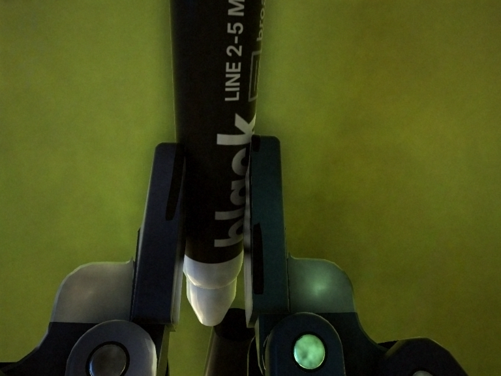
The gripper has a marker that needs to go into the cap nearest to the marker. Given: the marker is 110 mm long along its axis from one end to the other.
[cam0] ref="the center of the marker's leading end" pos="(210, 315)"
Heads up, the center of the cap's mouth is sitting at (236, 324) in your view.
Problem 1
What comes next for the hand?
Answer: Tilt the marker's back end 2 degrees to the right and 8 degrees further from the camera, pivoting on its leading end. Move the marker 8 mm to the right and 3 mm further from the camera. Then push it straight in.
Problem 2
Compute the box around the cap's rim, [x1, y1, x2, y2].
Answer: [214, 308, 258, 341]
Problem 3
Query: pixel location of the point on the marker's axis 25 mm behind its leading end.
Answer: (212, 252)
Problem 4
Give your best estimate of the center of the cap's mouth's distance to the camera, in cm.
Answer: 11.9 cm
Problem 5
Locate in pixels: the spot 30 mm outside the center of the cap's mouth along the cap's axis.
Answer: (246, 243)
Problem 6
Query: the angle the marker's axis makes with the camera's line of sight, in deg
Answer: 41
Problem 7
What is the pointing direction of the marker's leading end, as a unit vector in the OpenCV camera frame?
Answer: [-0.07, 0.87, 0.48]
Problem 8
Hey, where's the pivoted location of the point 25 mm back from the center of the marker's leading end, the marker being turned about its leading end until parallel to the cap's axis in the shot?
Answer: (217, 245)
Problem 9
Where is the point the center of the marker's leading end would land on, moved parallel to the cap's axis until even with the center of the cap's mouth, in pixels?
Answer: (209, 328)
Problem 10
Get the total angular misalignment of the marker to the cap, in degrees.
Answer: 8
